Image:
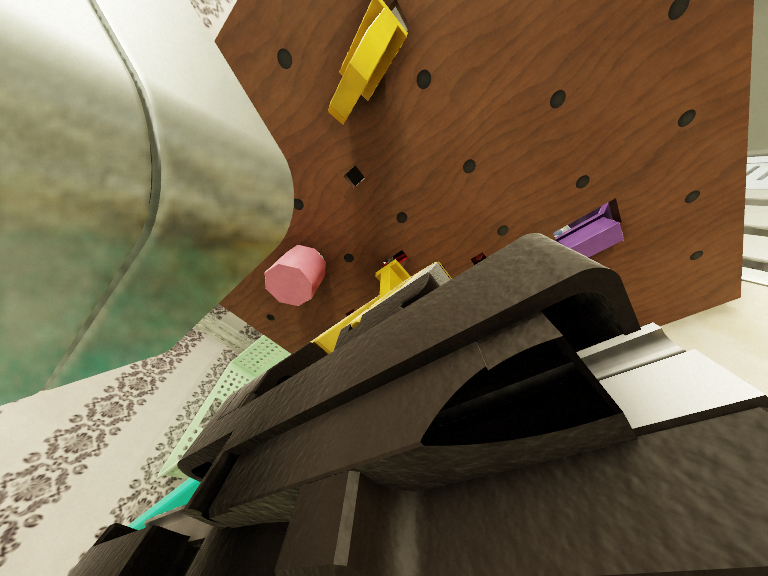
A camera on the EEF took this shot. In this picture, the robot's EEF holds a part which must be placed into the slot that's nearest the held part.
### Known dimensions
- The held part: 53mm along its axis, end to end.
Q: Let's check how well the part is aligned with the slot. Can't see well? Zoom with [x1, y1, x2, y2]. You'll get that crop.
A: [350, 220, 450, 320]
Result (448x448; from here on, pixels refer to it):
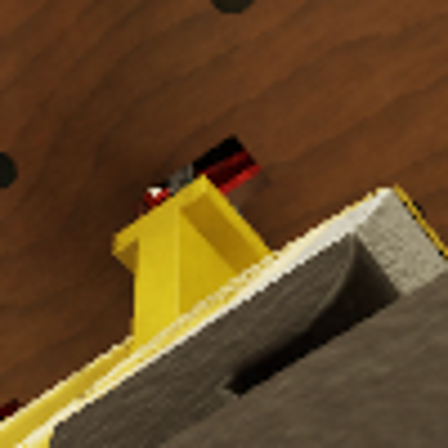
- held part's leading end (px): x=214, y=210
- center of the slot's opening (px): x=200, y=194
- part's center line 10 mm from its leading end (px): x=216, y=250
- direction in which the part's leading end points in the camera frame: [0.02, -0.59, 0.81]
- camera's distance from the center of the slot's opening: 14.0 cm
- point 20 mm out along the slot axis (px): x=200, y=270
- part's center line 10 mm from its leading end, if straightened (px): x=215, y=247
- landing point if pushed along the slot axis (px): x=214, y=207
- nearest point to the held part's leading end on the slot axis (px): x=200, y=198
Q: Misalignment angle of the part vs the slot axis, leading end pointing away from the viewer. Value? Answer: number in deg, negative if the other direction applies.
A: -3
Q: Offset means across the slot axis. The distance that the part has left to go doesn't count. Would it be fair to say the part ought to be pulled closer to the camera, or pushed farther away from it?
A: pulled
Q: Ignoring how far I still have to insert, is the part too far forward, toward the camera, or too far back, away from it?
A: It's too far back.
